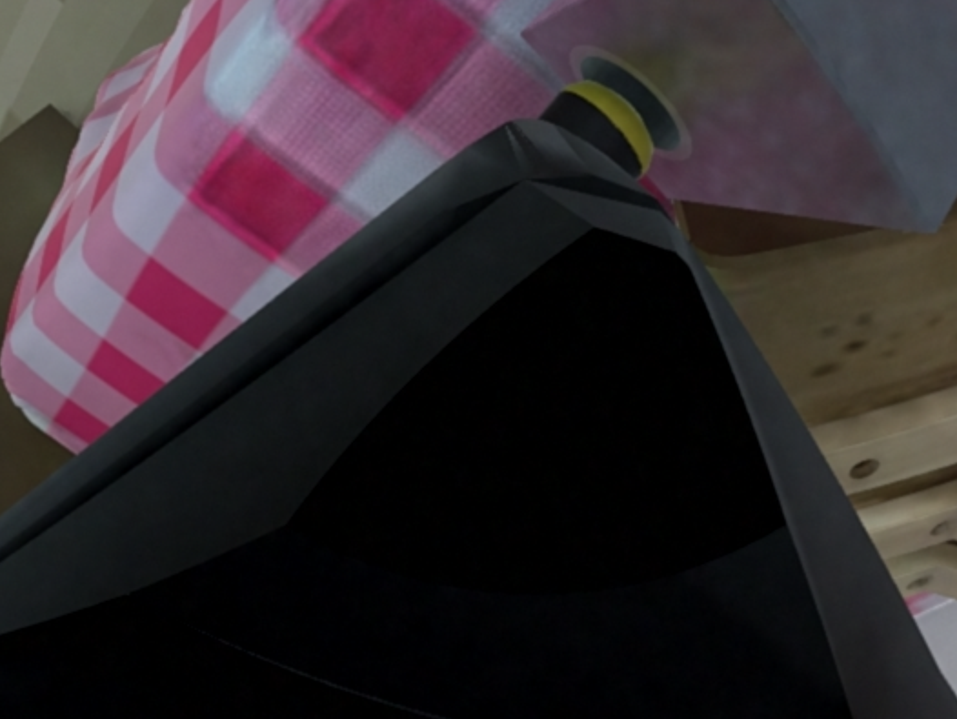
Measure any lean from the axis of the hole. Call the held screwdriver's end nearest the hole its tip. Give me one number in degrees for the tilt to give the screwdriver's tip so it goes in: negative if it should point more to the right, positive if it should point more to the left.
+3°

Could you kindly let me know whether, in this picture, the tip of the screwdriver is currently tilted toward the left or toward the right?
The tip is tilted toward the right.

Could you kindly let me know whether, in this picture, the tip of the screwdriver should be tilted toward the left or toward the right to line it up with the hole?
The tip should be tilted toward the left.

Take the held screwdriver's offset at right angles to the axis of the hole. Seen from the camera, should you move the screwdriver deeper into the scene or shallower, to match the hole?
Shallower

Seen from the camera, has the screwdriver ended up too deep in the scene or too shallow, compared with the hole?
Too deep

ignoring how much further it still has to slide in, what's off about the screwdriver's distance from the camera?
it's too far
